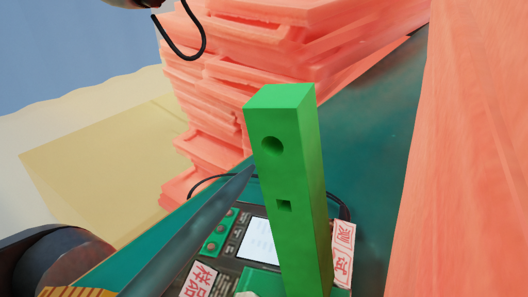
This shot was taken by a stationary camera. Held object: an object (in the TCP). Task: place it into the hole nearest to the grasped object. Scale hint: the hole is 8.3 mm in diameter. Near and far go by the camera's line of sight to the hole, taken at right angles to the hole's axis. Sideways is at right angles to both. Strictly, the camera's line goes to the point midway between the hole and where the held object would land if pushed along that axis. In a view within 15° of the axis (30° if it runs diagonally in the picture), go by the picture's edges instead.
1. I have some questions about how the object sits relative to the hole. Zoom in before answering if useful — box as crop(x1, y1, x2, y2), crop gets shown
crop(180, 130, 300, 250)
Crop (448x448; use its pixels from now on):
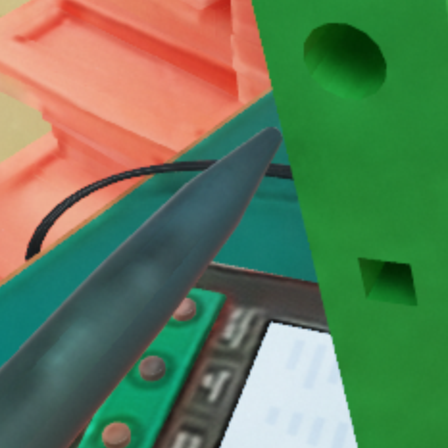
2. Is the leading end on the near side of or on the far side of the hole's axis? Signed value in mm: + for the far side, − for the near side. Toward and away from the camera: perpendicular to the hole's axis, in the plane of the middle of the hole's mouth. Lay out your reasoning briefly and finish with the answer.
Leading end at (274, 133), hole at (344, 61)
Gap along the axis ≈ 6.9 mm
Pushed straight in, it lands at (303, 92)
Its miss has a component of 48.5 px to the far side
Scale that way ≈ 8.09 px/mm
Offset = 48.5 / 8.09 = 6.0 mm
Answer: 6.0
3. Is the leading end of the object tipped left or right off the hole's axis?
Right
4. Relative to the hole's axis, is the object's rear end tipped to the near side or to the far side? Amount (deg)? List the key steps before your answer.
If it were straight, the object would be seen about 44° from end-on
It's seen about 40° from end-on
Its rear end leans 44 - 40 = 4° to the near side, so its leading end points to the far side
Answer: Near side, 4 degrees
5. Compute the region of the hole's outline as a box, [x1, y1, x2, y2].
[303, 23, 386, 98]
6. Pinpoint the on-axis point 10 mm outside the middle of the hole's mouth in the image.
(302, 123)
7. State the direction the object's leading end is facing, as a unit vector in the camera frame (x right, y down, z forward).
[0.40, -0.44, 0.81]
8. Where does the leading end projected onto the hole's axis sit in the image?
(316, 103)
